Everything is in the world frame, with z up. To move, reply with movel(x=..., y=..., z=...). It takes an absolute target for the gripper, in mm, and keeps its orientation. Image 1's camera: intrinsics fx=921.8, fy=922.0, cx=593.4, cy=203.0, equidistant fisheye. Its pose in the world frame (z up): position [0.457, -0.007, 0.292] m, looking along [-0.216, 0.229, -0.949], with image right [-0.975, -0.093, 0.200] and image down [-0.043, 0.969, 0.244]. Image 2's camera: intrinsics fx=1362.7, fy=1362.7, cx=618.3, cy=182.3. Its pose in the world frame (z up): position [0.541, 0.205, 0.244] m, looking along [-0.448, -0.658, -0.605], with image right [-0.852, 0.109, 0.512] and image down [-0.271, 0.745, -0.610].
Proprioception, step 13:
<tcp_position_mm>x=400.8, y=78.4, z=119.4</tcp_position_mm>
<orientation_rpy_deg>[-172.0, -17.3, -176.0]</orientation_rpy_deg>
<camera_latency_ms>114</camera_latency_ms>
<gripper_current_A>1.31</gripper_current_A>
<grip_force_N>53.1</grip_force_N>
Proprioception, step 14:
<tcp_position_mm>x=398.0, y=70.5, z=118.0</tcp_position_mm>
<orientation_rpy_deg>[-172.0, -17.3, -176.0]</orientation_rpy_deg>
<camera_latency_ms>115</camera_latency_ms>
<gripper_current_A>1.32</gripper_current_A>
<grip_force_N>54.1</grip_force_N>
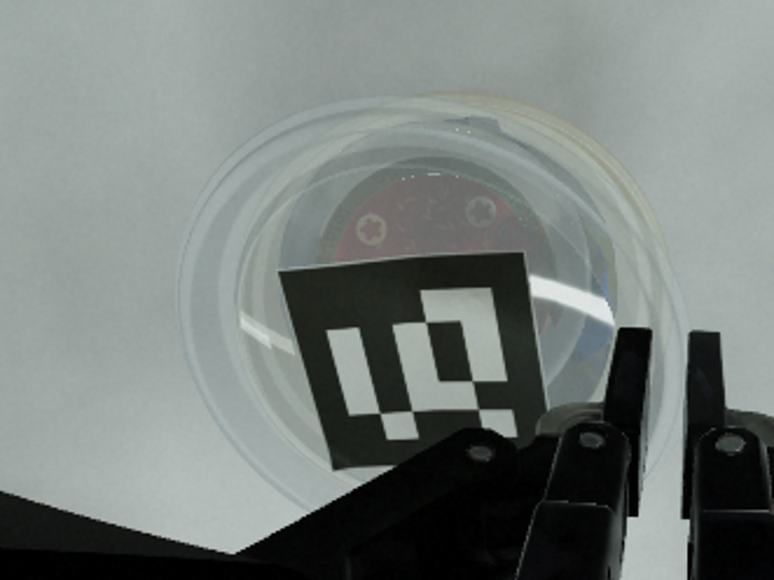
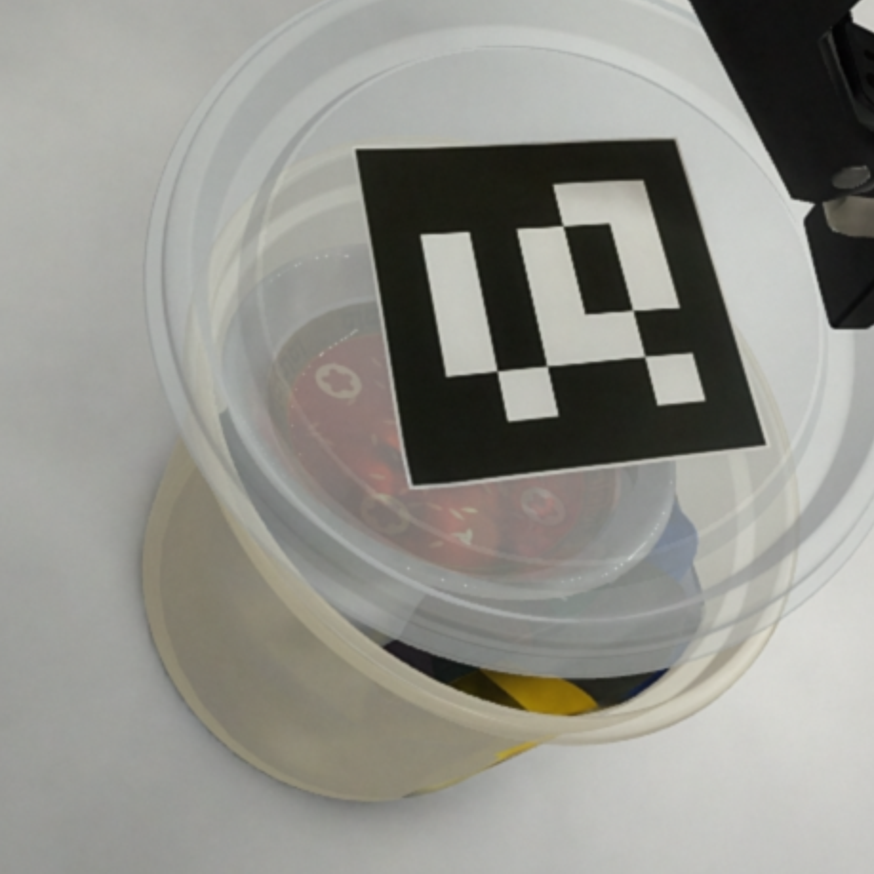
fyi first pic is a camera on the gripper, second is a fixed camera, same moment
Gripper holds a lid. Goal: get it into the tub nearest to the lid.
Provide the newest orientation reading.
[-172.0, -17.3, -176.0]
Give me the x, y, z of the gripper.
x=398.0, y=70.5, z=118.0
